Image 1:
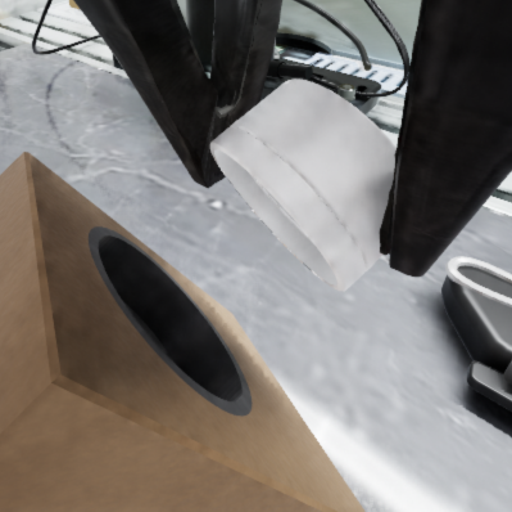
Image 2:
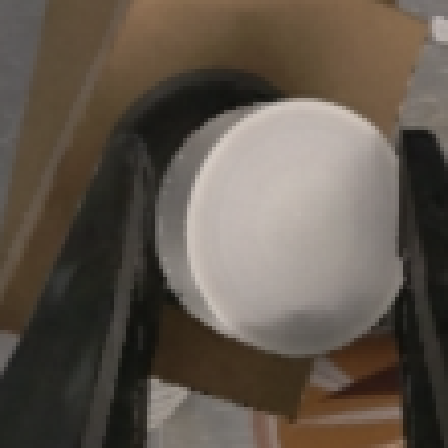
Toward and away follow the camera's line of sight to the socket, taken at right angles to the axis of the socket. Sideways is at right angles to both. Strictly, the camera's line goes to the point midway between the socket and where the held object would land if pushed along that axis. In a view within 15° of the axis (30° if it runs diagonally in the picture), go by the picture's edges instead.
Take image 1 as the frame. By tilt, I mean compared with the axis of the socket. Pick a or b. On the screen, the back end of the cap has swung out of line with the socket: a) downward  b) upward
a
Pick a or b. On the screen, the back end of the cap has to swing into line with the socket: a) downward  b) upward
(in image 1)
b
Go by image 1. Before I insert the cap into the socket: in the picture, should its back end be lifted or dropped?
Lifted
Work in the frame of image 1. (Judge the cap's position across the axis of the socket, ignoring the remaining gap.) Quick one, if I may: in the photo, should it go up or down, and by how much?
Up, 0.7 mm
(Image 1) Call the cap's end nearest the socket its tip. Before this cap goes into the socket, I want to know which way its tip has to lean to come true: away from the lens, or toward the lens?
Away from the lens
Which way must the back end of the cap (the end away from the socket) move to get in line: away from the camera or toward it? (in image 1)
Toward it
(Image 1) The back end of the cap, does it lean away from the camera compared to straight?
Yes
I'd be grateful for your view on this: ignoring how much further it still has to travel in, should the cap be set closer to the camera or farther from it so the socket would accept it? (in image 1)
farther
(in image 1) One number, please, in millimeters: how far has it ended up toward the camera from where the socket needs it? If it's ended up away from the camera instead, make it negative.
+2.1 mm
